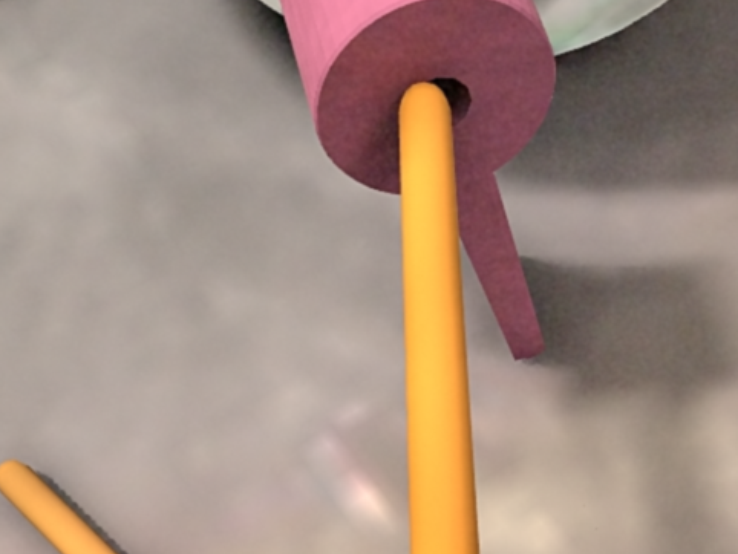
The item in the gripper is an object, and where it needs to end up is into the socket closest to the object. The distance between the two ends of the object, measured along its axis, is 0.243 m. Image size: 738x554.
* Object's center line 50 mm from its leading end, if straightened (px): (535, 434)
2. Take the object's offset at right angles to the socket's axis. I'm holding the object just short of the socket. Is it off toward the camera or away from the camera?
It's off toward the camera.
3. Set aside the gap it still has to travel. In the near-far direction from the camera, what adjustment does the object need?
Move it farther from the camera.
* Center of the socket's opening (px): (438, 105)
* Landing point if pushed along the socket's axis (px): (421, 89)
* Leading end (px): (424, 99)
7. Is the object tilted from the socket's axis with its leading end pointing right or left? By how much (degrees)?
Right, 11 degrees
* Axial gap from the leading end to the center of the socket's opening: 1.7 mm
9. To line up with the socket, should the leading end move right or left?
Right
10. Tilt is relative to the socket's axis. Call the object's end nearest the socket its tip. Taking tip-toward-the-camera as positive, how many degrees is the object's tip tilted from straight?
-5 degrees
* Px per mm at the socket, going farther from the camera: 5.9
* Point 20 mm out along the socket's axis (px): (478, 225)
